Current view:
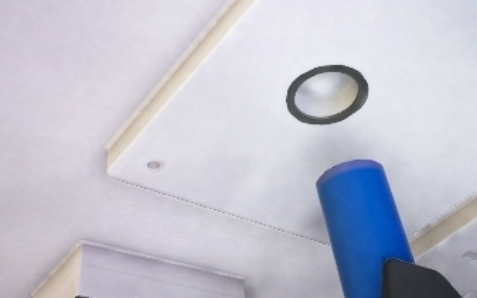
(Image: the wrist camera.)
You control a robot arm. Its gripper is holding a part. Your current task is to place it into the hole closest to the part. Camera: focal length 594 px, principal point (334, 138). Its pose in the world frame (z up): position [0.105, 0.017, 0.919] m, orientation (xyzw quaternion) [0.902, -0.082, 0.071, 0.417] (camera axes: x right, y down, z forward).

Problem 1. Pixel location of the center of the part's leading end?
(349, 176)

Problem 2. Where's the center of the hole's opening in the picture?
(327, 96)

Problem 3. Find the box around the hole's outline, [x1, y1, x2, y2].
[294, 72, 358, 119]

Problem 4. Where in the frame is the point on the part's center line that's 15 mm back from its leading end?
(367, 237)

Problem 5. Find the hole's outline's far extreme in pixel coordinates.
(332, 117)

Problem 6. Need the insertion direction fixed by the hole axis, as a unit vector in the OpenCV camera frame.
[-0.20, -0.74, 0.64]

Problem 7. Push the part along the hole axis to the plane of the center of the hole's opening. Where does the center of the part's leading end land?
(324, 86)

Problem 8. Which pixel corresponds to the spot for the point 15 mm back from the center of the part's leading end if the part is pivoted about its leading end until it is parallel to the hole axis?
(365, 233)

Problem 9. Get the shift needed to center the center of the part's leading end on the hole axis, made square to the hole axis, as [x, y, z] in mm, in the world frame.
[0.2, -3.8, 0.0]

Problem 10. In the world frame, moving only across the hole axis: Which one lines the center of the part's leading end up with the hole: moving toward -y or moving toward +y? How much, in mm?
3.8 mm -y

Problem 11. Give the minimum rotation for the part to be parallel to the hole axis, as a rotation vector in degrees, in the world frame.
[-9, -2, 0]

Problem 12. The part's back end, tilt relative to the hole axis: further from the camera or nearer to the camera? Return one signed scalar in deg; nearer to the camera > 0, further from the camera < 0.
-9

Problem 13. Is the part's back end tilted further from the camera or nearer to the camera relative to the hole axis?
further

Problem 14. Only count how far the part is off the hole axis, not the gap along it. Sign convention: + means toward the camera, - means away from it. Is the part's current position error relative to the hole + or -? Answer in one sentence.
The error is +.
